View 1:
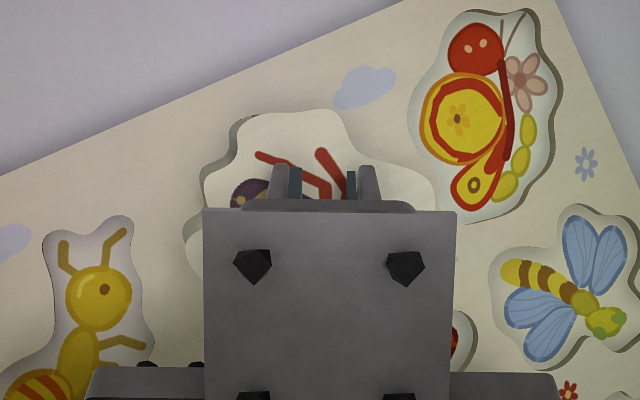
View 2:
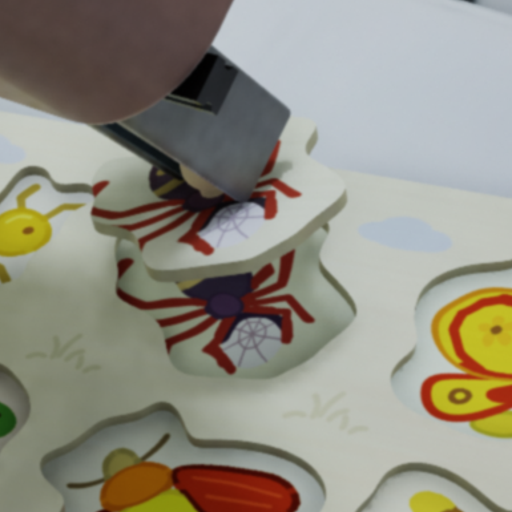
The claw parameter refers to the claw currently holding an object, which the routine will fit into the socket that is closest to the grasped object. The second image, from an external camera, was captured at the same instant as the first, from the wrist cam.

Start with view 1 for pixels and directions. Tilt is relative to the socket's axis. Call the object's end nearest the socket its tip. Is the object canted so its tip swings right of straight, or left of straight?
Right
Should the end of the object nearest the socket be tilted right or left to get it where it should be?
left
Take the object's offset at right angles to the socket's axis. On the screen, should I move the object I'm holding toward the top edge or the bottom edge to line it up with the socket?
top
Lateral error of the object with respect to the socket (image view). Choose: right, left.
Left
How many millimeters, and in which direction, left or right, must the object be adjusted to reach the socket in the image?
2.5 mm, right
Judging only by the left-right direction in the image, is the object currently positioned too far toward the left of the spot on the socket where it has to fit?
Yes
